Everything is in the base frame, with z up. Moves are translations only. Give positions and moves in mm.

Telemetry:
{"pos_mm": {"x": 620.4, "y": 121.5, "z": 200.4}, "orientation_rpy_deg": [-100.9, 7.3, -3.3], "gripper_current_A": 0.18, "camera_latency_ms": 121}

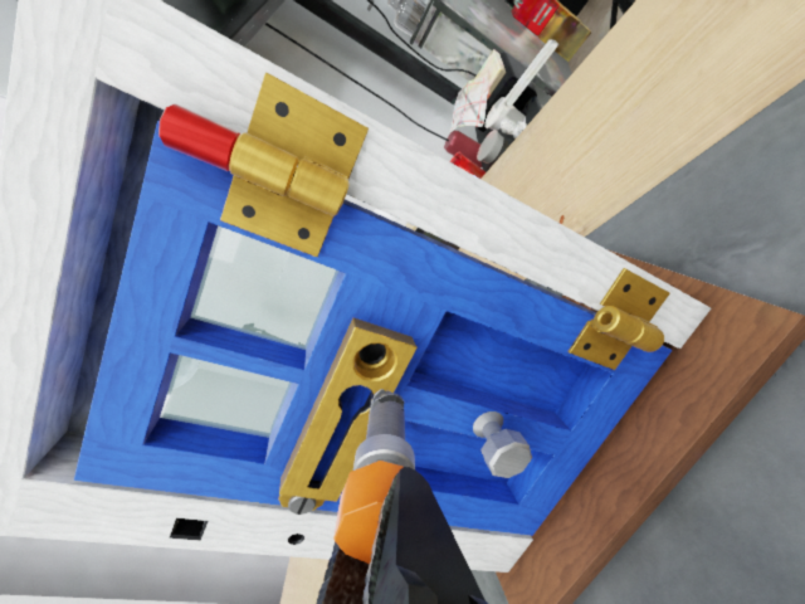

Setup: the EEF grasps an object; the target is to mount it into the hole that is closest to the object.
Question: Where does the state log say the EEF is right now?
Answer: {"x": 620.4, "y": 121.5, "z": 200.4}
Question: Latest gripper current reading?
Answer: 0.18 A
